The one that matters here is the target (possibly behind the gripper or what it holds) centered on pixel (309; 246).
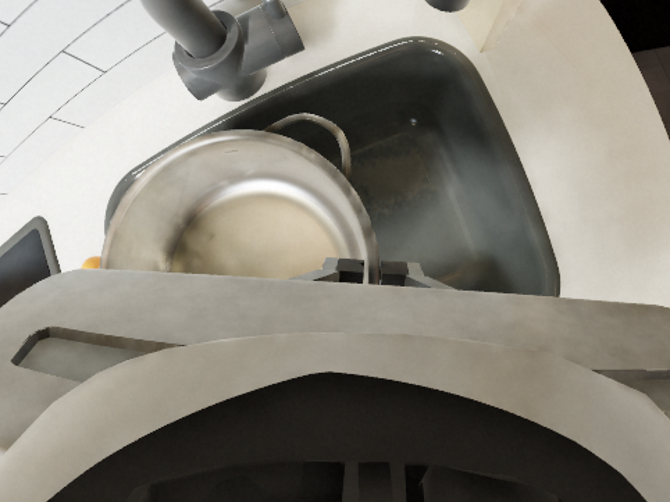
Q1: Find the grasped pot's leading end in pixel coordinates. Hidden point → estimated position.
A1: [256, 281]
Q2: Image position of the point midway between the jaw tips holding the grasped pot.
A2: [371, 277]
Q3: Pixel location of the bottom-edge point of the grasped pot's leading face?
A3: [277, 373]
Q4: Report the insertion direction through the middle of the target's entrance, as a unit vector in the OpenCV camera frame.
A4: [0.17, -0.13, 0.98]
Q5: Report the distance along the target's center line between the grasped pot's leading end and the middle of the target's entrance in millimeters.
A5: Unclear when looking along the axis: roughly 1 to 23 mm. A look from the side would help.
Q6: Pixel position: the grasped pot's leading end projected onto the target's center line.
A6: [306, 246]
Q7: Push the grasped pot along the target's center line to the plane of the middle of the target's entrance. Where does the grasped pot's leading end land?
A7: [261, 279]
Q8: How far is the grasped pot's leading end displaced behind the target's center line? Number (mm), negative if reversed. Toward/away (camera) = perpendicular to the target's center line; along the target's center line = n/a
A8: 29
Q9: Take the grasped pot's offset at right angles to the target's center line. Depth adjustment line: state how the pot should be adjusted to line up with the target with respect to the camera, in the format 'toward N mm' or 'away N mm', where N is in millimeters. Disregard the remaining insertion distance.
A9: toward 29 mm
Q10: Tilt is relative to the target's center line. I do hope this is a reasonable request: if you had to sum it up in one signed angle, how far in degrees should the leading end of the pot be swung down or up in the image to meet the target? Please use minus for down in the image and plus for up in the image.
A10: +8°
